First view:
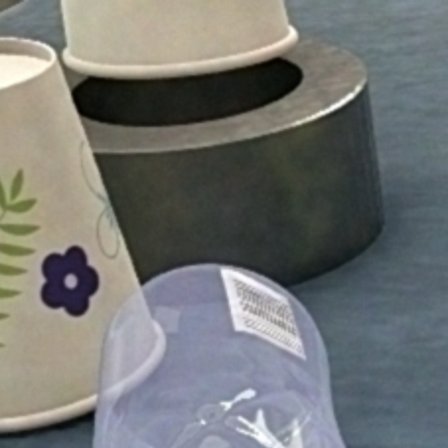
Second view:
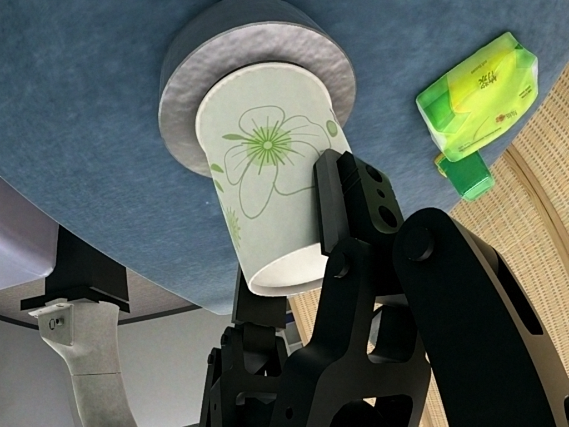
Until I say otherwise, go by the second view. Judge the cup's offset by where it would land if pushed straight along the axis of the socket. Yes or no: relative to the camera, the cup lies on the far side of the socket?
No
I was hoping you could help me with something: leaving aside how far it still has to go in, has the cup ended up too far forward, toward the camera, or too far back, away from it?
forward
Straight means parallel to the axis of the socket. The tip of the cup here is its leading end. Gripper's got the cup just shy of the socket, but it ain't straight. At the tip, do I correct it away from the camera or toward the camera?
Toward
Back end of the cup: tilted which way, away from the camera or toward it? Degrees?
Toward the camera, 4°
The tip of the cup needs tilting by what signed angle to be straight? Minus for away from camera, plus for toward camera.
+4°
